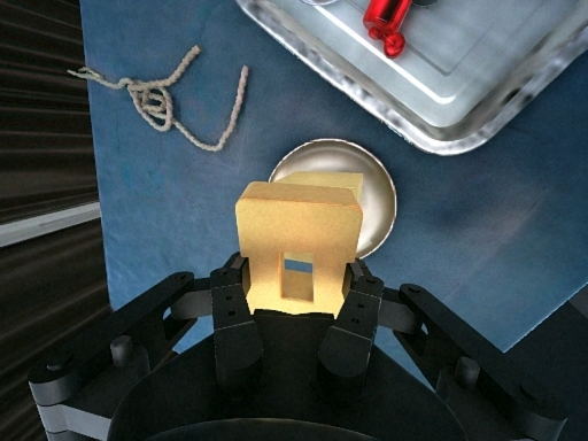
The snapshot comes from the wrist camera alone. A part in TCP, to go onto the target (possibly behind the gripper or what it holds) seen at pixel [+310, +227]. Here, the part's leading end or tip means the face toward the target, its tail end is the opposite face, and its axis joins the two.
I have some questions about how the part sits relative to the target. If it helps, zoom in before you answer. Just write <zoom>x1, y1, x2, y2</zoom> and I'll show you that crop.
<zoom>150, 140, 360, 350</zoom>
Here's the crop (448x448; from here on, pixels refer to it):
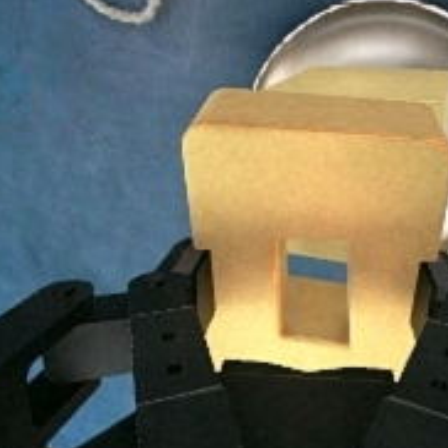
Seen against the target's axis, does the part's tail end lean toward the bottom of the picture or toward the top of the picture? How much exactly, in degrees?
Down, 7 degrees
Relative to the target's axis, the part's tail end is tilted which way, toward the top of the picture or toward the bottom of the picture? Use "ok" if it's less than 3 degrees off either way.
Down
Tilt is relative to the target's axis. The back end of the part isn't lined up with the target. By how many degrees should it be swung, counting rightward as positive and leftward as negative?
-17°
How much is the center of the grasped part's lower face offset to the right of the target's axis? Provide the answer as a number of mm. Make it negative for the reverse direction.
-1.8
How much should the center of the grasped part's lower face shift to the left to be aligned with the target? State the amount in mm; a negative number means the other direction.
-1.8
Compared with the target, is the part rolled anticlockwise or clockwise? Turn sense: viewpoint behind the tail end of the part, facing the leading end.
Clockwise
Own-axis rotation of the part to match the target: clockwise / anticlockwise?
Anticlockwise
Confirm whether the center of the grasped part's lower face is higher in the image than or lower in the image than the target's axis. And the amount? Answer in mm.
Lower, 7.7 mm
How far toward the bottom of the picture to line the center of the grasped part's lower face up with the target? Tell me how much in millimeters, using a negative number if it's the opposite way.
-7.7
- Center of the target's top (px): (342, 185)
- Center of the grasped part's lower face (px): (315, 234)
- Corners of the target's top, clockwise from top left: (254, 91), (444, 101), (429, 279), (263, 250)
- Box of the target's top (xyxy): [254, 91, 444, 279]
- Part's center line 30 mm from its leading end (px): (311, 295)
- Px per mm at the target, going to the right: 2.5
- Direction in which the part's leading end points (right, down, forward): [0.05, -0.48, 0.88]
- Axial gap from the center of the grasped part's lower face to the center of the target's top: 26.7 mm
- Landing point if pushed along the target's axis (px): (337, 203)
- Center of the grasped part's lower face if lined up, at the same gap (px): (320, 215)
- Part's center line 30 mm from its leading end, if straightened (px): (282, 282)
